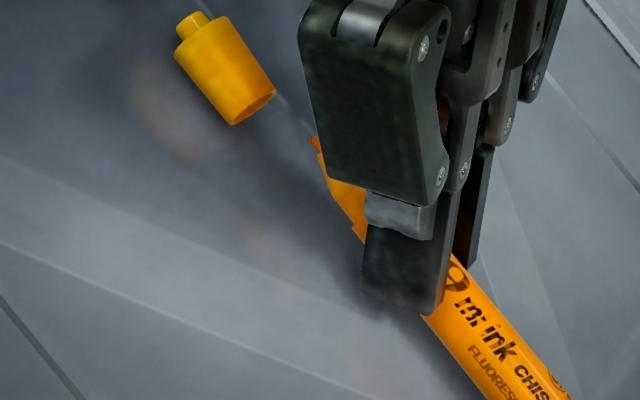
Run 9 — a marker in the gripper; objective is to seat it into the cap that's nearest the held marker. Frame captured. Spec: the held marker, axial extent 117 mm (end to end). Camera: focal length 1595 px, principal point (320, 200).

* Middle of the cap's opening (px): (253, 107)
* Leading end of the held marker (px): (313, 134)
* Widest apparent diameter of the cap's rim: 50 px
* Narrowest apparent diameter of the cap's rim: 8 px
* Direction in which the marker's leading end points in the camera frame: [-0.63, -0.78, -0.04]

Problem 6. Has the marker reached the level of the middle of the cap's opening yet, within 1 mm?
No
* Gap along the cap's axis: 16.0 mm
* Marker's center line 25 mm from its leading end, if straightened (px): (368, 208)
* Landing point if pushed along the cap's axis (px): (278, 88)

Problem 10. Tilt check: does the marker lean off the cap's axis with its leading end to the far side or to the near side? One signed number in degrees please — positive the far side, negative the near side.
-7

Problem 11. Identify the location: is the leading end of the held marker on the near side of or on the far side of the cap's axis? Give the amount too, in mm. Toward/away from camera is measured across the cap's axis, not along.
1.5 mm to the near side

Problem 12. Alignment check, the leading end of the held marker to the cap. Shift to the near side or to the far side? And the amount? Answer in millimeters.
1.5 mm to the far side

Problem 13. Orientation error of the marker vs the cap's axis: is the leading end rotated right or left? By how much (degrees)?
2 degrees left

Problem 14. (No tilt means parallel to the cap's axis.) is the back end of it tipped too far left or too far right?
right

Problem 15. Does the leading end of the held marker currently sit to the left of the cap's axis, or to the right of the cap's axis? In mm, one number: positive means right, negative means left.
8.7
